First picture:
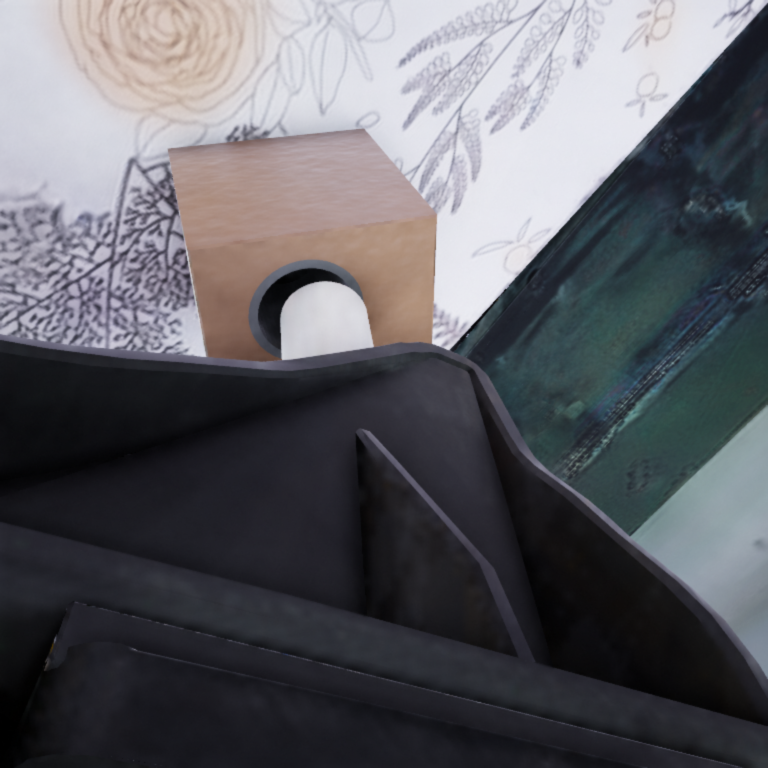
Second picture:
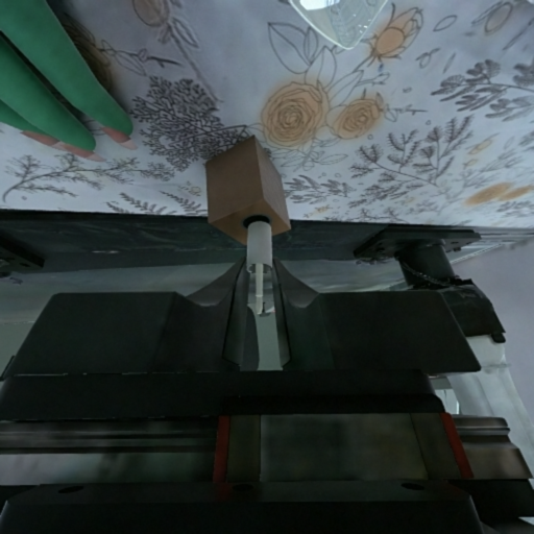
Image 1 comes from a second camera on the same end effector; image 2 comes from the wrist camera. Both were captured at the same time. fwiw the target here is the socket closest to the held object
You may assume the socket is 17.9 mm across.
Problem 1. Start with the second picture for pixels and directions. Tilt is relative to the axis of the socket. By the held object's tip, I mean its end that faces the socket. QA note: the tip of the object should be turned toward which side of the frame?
Left

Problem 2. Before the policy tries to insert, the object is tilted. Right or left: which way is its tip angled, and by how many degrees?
Right, 7 degrees

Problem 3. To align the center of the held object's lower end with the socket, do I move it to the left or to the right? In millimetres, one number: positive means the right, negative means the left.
-1.6

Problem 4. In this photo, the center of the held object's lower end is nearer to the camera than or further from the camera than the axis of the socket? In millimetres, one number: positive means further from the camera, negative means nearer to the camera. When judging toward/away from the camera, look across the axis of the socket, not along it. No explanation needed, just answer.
1.9

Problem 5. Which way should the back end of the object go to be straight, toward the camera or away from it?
Away from the camera, by 7°.

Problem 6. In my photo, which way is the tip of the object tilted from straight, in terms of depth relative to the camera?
Away from the camera
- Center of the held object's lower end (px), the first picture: (323, 316)
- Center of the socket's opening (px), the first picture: (307, 312)
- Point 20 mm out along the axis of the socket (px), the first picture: (332, 374)
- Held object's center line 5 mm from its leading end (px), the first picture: (325, 332)
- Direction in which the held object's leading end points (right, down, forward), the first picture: [-0.13, -0.64, 0.76]
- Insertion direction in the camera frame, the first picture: [-0.29, -0.57, 0.77]
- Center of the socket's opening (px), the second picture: (256, 222)
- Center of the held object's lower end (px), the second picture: (259, 227)
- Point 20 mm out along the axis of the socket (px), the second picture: (260, 250)
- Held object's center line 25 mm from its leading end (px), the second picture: (259, 261)
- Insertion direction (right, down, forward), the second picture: [-0.13, -0.94, 0.33]
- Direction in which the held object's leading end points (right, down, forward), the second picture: [-0.01, -0.90, 0.44]
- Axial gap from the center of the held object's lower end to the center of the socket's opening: 3.1 mm
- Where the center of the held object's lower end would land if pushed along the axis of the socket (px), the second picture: (259, 223)
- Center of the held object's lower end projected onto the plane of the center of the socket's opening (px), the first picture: (319, 307)
